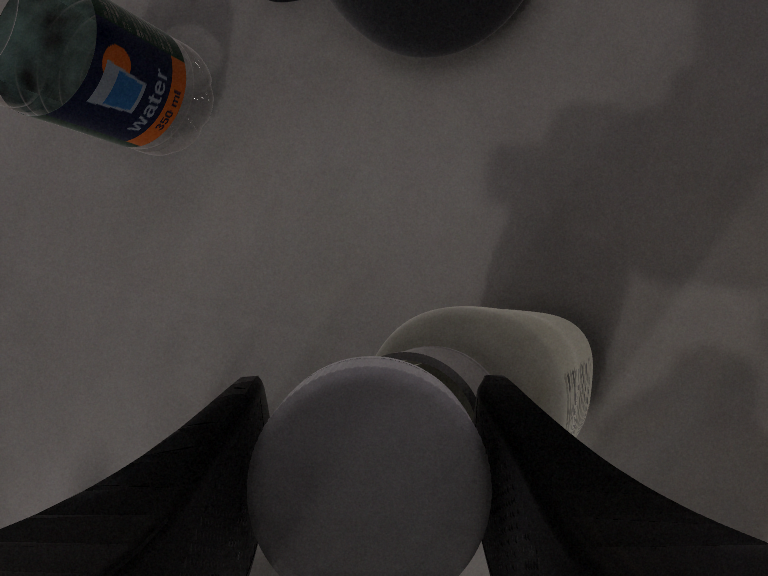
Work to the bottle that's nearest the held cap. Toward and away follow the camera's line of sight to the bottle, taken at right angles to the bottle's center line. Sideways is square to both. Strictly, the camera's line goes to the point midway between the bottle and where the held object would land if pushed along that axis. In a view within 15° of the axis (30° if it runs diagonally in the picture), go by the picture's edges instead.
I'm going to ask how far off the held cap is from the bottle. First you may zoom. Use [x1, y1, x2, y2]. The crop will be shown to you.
[170, 176, 570, 576]
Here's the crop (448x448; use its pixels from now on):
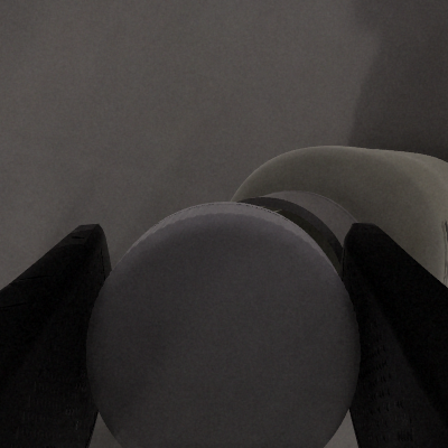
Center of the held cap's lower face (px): (225, 322)
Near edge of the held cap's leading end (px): (329, 260)
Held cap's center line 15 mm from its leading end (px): (223, 349)
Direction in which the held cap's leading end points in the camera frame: [0.00, 0.03, 1.00]
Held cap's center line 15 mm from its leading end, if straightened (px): (183, 345)
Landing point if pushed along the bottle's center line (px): (262, 303)
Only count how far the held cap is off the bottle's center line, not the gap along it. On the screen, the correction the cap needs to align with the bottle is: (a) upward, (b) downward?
(a) upward
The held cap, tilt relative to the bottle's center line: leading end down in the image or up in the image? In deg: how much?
Up, 11°
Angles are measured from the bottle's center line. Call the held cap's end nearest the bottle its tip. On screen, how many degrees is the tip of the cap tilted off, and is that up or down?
11°, up
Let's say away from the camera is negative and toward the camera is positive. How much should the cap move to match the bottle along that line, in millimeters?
+1.8 mm
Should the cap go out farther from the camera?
No
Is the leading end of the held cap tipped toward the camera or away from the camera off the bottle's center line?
Away
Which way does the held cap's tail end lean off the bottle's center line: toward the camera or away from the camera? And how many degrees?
Toward, 19°
